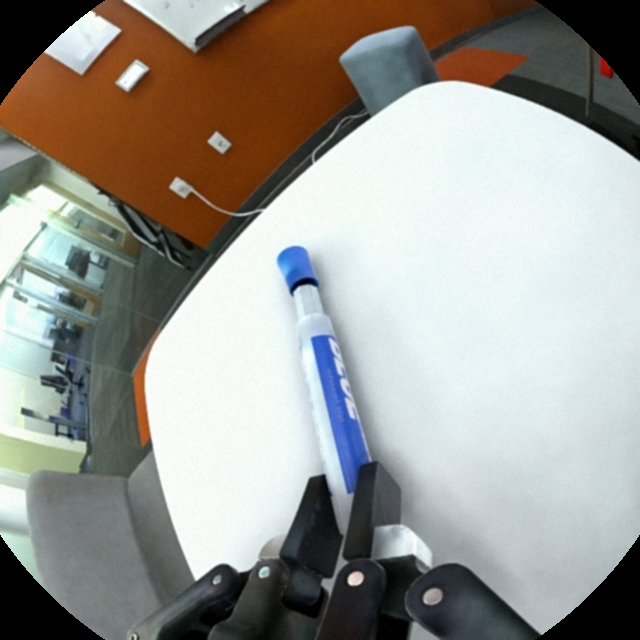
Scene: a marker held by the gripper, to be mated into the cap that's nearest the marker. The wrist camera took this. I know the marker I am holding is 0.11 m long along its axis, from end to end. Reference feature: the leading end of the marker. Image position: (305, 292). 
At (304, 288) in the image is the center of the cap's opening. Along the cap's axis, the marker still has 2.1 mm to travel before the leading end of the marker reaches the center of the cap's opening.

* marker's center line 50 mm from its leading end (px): (327, 384)
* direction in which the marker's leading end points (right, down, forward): [-0.21, -0.81, 0.54]
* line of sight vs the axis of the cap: 50 degrees
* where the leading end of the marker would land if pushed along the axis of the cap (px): (304, 289)
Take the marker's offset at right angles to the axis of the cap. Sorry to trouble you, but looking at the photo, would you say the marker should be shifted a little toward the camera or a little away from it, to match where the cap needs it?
toward
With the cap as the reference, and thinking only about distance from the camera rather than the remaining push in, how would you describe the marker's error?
Further from the camera than the target
